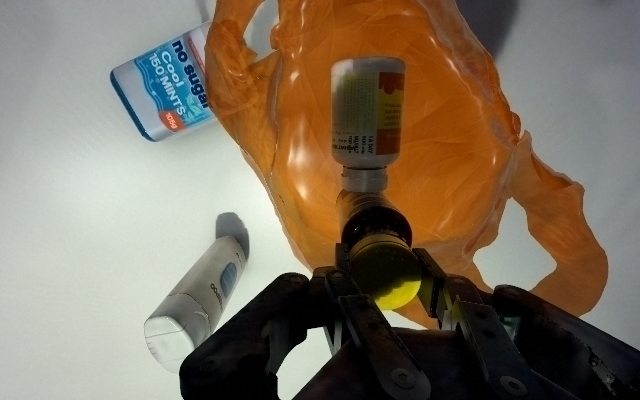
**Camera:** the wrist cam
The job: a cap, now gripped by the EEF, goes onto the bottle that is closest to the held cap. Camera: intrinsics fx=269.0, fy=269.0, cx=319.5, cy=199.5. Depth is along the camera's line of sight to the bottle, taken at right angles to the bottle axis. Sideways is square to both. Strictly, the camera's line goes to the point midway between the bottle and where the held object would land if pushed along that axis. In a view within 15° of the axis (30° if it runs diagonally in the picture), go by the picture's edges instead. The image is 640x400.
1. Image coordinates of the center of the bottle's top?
(384, 258)

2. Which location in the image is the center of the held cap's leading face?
(379, 265)

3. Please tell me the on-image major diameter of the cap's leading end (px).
69 px

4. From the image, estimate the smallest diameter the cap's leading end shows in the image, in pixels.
61 px

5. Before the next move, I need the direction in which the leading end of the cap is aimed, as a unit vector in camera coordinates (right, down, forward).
[0.03, -0.25, 0.97]

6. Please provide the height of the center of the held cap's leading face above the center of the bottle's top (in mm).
9.4 mm

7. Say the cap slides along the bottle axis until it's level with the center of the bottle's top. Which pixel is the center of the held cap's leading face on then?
(376, 257)

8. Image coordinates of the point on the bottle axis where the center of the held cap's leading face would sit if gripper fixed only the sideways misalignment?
(388, 266)

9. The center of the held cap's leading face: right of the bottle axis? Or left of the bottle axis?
left

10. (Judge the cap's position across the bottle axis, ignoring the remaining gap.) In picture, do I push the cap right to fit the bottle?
Yes

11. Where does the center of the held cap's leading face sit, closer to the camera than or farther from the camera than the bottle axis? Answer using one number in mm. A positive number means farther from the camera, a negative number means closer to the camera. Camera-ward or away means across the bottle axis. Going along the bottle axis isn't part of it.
-2.0

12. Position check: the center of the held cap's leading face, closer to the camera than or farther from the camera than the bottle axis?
closer

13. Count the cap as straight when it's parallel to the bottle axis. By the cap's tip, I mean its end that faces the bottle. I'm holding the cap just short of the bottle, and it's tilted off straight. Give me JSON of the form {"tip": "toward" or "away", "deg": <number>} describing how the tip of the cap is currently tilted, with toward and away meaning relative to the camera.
{"tip": "away", "deg": 3}

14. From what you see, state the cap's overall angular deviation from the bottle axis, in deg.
3°
